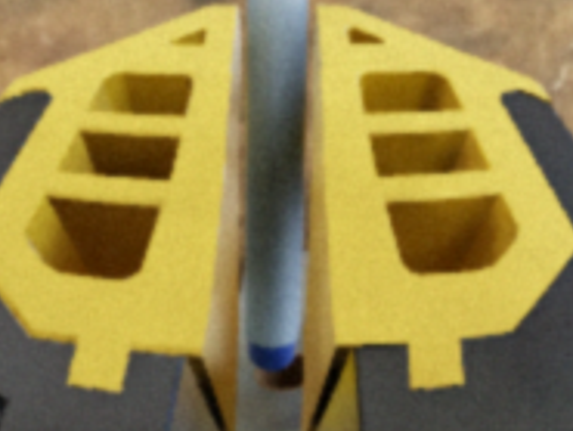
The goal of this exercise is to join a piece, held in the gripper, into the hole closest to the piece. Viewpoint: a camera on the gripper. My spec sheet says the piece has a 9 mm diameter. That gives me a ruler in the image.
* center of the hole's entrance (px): (287, 371)
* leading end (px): (271, 361)
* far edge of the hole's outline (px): (284, 354)
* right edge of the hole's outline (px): (317, 365)
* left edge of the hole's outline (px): (257, 376)
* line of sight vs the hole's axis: 50.9 deg
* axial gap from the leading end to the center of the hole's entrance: 2 mm
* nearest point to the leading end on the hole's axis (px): (285, 362)
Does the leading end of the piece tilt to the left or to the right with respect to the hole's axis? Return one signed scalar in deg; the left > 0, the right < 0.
9.2
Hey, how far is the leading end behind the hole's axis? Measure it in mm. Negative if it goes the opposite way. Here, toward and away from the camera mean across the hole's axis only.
1
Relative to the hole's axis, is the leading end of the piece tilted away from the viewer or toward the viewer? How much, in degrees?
away, 2.7 deg
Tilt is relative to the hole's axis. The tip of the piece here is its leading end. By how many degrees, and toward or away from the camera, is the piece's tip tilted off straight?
2.7 degrees, away from the camera.
